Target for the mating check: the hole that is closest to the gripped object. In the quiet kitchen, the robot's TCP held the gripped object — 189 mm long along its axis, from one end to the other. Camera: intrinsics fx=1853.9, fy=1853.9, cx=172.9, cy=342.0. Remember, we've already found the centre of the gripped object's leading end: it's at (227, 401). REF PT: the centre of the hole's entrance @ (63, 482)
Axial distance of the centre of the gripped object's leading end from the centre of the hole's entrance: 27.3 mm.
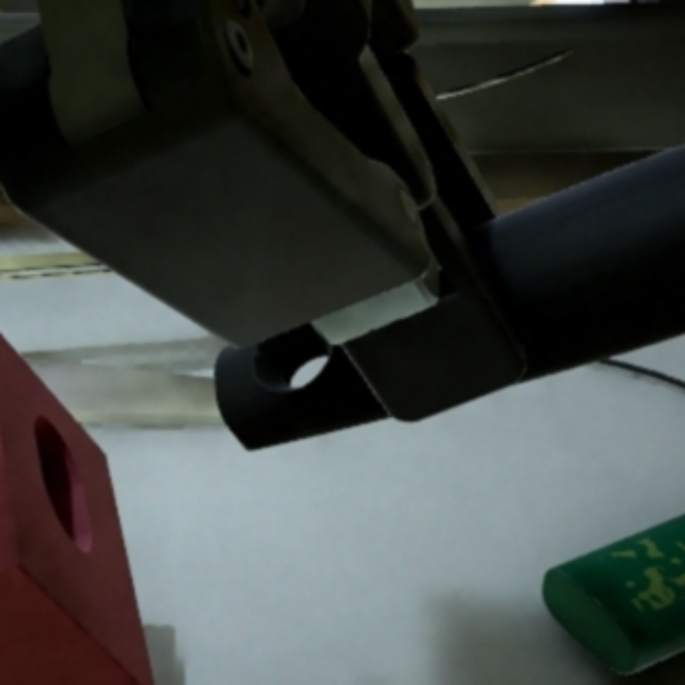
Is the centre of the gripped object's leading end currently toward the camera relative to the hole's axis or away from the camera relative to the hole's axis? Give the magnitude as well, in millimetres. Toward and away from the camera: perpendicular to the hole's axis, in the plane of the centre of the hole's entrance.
Away, 10.3 mm
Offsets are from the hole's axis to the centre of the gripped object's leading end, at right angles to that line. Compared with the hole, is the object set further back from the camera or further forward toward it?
Further back
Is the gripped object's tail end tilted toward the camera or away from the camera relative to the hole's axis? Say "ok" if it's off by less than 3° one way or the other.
Toward
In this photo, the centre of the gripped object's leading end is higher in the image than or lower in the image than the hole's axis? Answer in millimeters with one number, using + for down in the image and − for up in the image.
-0.1
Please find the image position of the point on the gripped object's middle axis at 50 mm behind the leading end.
(524, 294)
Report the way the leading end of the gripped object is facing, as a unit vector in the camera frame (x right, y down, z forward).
[-0.89, 0.33, 0.33]
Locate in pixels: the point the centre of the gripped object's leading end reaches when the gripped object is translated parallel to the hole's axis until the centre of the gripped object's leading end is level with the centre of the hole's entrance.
(79, 473)
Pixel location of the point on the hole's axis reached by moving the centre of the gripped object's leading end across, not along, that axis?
(216, 407)
